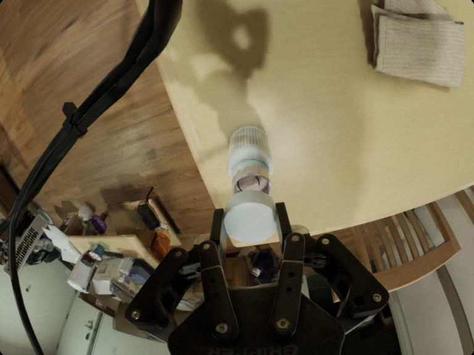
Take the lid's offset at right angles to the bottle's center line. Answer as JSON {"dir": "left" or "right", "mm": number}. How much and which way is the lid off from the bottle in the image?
{"dir": "left", "mm": 2.0}

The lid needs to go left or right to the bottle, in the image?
Right

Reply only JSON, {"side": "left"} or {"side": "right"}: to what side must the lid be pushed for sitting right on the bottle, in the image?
{"side": "right"}

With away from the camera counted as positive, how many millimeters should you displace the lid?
-3.1 mm

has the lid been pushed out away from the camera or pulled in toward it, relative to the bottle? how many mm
pushed out away from the camera, 3.1 mm

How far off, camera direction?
3.1 mm too far from the camera.

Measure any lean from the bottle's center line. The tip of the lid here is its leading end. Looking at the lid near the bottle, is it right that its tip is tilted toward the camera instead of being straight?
No

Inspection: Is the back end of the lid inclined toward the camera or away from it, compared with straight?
The back end is inclined 7.9° toward the camera.
